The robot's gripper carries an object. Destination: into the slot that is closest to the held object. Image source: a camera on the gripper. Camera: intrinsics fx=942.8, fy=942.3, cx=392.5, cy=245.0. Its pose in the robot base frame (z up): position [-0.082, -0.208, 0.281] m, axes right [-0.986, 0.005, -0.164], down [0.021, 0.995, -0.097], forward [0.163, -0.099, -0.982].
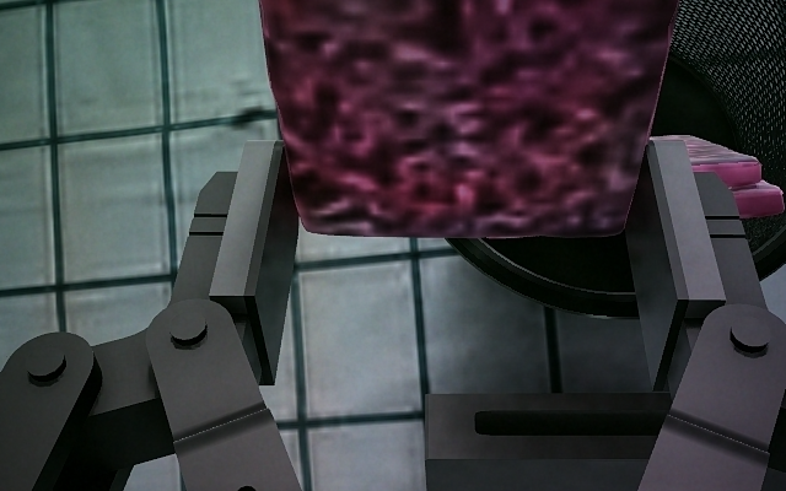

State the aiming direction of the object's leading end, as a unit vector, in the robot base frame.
[0.09, 0.55, -0.83]
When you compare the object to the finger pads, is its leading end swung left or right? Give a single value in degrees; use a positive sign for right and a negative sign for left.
0
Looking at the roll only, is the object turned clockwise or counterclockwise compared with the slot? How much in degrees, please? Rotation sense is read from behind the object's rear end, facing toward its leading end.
1° clockwise
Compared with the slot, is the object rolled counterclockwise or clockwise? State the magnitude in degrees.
1° clockwise
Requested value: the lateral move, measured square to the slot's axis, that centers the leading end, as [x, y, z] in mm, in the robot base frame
[-33.6, 3.0, -1.3]
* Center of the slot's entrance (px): [605, 422]
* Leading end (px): [462, 231]
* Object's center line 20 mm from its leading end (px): [463, 155]
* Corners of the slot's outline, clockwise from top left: [473, 410], [735, 410], [741, 435], [474, 435]
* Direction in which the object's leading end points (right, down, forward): [0.05, 0.63, 0.78]
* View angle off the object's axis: 40°
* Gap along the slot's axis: 66.4 mm
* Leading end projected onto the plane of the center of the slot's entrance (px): [462, 409]
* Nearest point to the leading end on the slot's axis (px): [648, 244]
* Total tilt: 1°
